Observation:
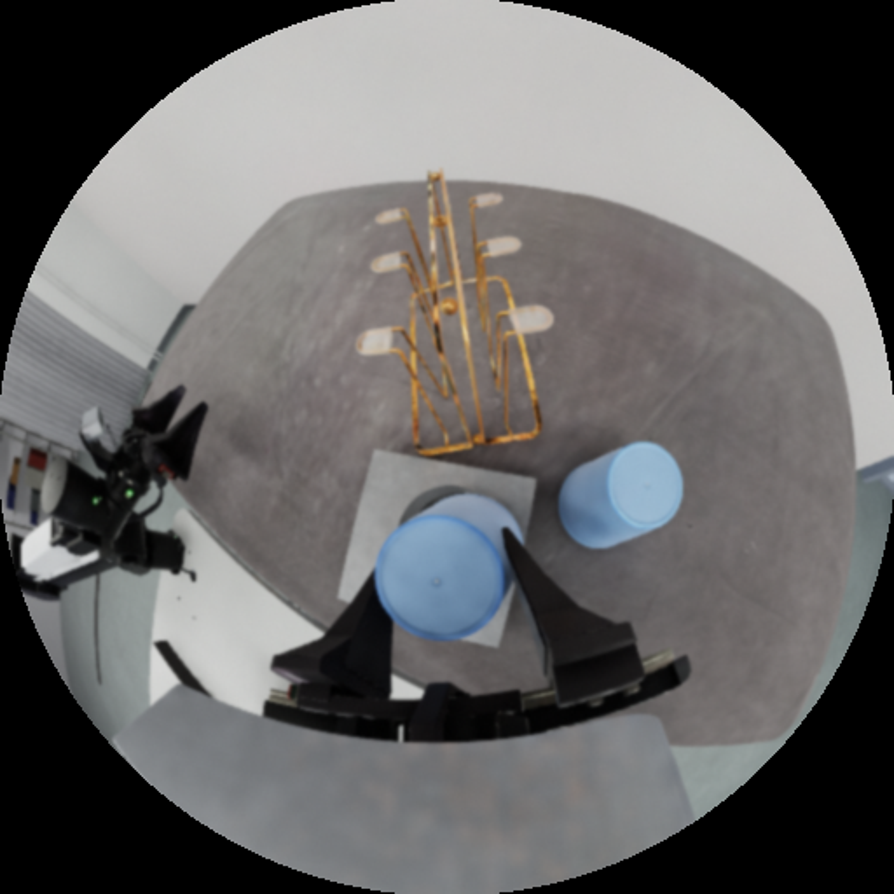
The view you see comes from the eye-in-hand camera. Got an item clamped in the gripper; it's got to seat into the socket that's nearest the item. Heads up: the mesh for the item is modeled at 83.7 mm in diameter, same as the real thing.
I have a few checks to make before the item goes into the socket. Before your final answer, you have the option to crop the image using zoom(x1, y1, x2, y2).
zoom(350, 440, 570, 660)
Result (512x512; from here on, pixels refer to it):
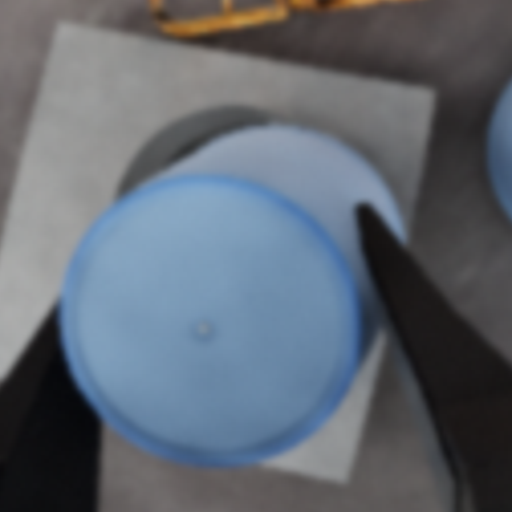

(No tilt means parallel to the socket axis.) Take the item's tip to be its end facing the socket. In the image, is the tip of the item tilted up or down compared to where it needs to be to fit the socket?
up

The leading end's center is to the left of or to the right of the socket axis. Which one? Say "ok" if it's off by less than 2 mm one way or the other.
right

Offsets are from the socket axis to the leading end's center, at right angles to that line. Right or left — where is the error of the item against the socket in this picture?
Right

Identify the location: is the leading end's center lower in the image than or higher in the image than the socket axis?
lower

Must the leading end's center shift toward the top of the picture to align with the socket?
yes

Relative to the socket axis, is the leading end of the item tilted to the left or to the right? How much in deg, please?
0°
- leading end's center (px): (274, 253)
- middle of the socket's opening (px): (230, 230)
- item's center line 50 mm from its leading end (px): (251, 278)
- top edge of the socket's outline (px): (230, 105)
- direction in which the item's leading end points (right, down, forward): [0.18, 0.20, 0.96]

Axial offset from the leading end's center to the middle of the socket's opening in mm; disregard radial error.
Unclear from nearly end-on: roughly 0 to 18 mm. A look from the side would settle it.
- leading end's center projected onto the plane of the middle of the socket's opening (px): (277, 253)
